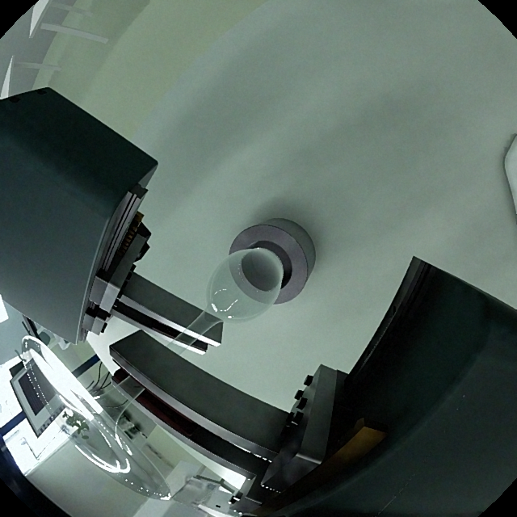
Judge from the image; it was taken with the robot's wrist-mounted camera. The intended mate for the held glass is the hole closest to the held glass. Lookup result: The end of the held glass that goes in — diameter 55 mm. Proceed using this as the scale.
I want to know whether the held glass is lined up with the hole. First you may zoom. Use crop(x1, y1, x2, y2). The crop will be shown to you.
crop(70, 170, 340, 440)
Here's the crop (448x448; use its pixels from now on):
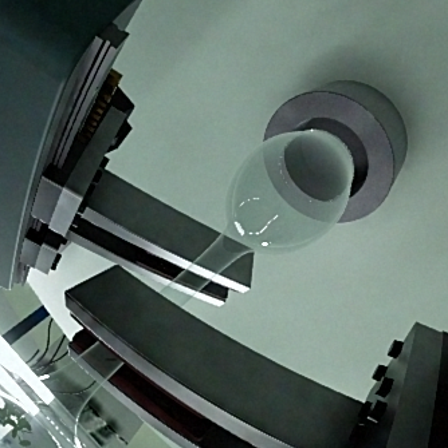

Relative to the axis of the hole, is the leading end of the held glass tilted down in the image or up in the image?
down

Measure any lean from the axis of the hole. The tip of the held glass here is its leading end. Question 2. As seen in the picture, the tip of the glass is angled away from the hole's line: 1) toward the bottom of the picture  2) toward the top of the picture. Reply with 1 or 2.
1

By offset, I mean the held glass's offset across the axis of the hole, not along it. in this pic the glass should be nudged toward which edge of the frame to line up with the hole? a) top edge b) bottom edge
a

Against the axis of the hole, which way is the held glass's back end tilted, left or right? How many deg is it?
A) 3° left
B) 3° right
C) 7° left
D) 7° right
D

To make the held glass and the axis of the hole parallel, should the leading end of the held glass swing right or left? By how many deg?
right, 7°
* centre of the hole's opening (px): [324, 161]
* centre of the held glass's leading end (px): [315, 167]
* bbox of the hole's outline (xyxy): [284, 117, 368, 202]
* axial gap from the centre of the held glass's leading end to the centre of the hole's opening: 8 mm
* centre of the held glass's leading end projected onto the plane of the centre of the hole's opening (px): [320, 163]
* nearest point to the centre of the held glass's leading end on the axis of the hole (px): [320, 165]
